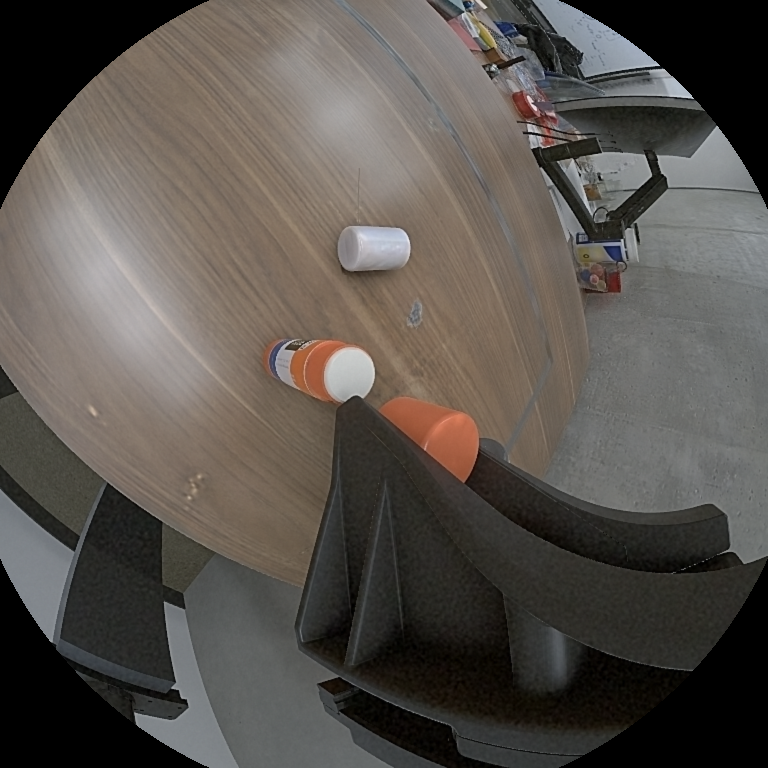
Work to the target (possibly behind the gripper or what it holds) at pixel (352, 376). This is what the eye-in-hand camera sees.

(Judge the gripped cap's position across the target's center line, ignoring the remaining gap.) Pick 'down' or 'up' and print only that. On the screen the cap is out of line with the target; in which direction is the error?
down
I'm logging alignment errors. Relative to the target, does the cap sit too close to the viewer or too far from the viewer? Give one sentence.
It sits too far from the viewer.
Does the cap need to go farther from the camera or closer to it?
Closer to the camera, by 9.2 mm.
